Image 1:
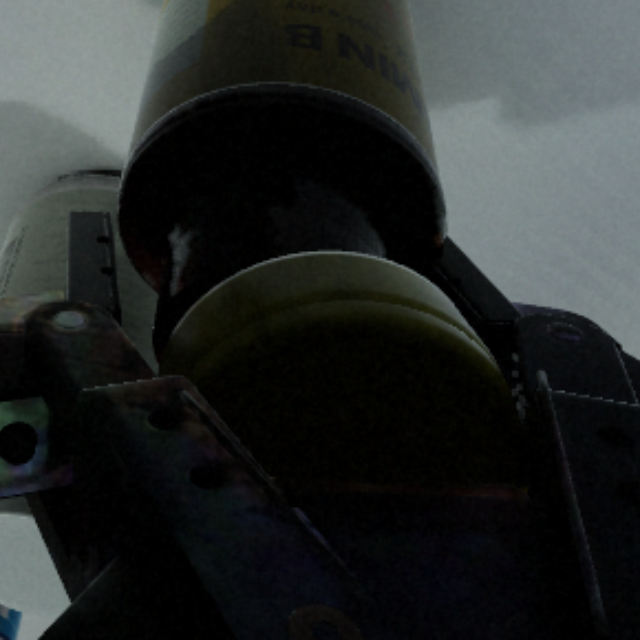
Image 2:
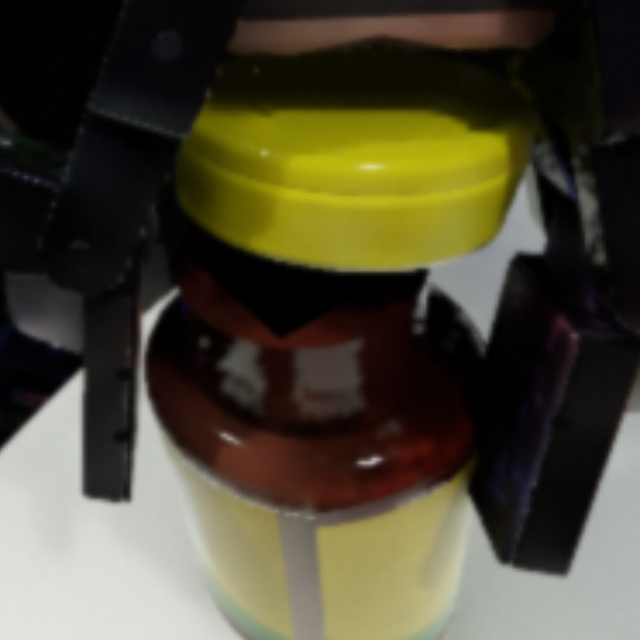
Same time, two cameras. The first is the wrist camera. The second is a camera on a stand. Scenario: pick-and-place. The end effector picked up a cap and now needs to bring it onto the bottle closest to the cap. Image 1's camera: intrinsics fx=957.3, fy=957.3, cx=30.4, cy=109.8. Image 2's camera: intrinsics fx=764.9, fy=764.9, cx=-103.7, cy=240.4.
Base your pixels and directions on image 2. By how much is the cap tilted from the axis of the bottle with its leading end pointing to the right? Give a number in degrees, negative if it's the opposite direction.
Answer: -10
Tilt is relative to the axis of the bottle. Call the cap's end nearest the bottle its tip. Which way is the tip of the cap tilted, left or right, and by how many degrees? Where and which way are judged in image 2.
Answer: Left, 10 degrees
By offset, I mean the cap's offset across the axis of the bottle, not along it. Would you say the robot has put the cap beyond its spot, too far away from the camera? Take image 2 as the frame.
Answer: Yes
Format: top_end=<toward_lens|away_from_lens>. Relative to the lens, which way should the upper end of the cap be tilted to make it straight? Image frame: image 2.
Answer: top_end=toward_lens
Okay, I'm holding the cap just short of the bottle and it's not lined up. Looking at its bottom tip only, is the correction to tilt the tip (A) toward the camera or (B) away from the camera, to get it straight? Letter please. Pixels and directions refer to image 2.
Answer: B
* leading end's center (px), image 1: x=314, y=385
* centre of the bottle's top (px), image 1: x=270, y=353
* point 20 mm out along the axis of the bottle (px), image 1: x=266, y=484
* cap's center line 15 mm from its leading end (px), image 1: x=345, y=474
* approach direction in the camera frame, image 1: [0.22, -0.59, 0.78]
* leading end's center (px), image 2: x=327, y=190
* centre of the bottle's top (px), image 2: x=292, y=257
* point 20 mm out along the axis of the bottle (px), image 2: x=283, y=151
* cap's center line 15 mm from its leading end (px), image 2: x=345, y=87
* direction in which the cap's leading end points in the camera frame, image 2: [0.14, 0.84, 0.52]
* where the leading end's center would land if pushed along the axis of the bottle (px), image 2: x=328, y=231
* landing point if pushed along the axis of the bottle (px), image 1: x=313, y=336
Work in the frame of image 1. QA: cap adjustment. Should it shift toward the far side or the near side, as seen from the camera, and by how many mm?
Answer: Far side, 4.1 mm
